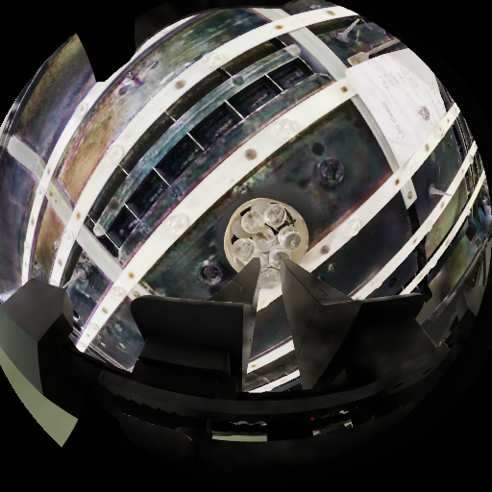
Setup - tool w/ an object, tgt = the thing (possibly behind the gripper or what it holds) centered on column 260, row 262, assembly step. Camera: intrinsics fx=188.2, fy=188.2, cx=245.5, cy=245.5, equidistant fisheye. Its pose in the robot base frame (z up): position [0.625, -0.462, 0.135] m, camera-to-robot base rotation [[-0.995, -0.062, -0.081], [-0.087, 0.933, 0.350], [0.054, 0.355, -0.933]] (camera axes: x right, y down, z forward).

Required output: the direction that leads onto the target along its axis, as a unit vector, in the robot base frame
[0.00, 0.00, -1.00]
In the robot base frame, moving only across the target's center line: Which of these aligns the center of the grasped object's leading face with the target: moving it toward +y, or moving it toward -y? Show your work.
Move to the right ≈ -2.1 mm, along [-0.93, -0.38, 0.00]
Move further from the camera ≈ -3.7 mm, along [-0.38, 0.93, 0.00]
y: -2.1 × -0.38 + -3.7 × 0.93 = -2.6 mm
Answer: -y
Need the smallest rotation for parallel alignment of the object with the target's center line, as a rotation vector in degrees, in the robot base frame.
[4, -4, 0]
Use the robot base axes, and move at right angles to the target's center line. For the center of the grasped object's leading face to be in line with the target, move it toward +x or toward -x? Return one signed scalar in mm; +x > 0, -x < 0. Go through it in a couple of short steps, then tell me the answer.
Move to the right ≈ -2.1 mm, along [-0.93, -0.38, 0.00]
Move further from the camera ≈ -3.7 mm, along [-0.38, 0.93, 0.00]
x: -2.1 × -0.93 + -3.7 × -0.38 = 3.4 mm
Answer: 3.4
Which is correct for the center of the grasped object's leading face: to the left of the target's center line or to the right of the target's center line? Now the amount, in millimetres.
2.1 mm right
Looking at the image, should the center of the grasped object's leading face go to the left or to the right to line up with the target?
left
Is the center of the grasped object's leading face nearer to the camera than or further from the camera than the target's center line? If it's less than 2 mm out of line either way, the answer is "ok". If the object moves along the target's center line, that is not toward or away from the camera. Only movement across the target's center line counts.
further
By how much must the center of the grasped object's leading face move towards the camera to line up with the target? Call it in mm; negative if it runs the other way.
3.7
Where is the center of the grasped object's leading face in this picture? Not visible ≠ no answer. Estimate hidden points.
[268, 278]
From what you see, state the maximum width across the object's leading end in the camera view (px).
25
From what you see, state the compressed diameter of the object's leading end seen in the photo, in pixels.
20
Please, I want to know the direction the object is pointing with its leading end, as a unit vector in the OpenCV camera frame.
[0.02, -0.41, 0.91]
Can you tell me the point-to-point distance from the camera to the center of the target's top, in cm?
13.2 cm
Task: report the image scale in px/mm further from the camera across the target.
1.3
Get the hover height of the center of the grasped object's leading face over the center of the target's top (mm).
17.5
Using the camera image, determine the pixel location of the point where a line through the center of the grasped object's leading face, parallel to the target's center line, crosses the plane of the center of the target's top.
[264, 266]
